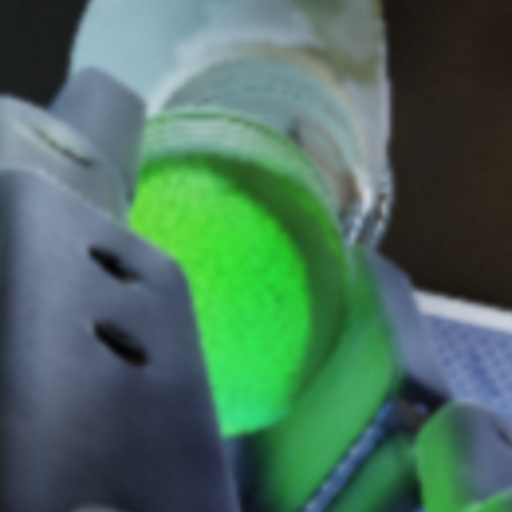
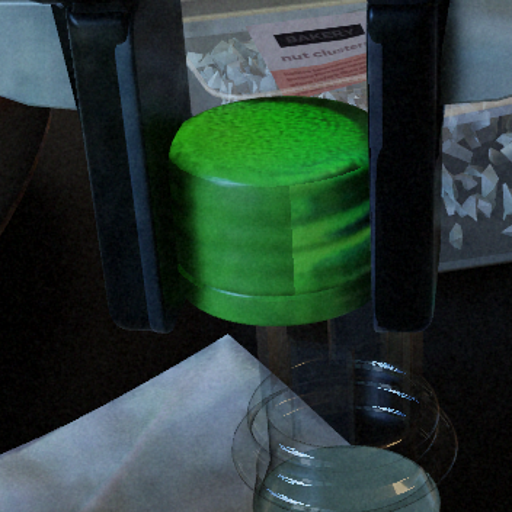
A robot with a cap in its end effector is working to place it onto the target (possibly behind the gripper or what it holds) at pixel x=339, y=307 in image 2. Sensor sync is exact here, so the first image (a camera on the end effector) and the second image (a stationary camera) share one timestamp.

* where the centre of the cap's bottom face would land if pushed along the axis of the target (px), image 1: (199, 225)
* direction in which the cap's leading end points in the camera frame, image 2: [0.05, 0.82, 0.57]
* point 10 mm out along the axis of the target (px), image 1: (267, 280)
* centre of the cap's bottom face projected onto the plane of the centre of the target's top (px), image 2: (286, 313)

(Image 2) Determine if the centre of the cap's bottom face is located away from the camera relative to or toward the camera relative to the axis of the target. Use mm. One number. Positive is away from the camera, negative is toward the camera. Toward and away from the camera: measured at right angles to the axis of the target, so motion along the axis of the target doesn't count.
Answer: -0.8
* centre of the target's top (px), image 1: (263, 247)

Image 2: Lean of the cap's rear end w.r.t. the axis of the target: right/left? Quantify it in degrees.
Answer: 0 degrees
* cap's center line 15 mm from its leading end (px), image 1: (201, 294)
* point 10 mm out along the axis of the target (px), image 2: (336, 234)
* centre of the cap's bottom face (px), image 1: (199, 243)
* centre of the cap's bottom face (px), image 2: (284, 272)
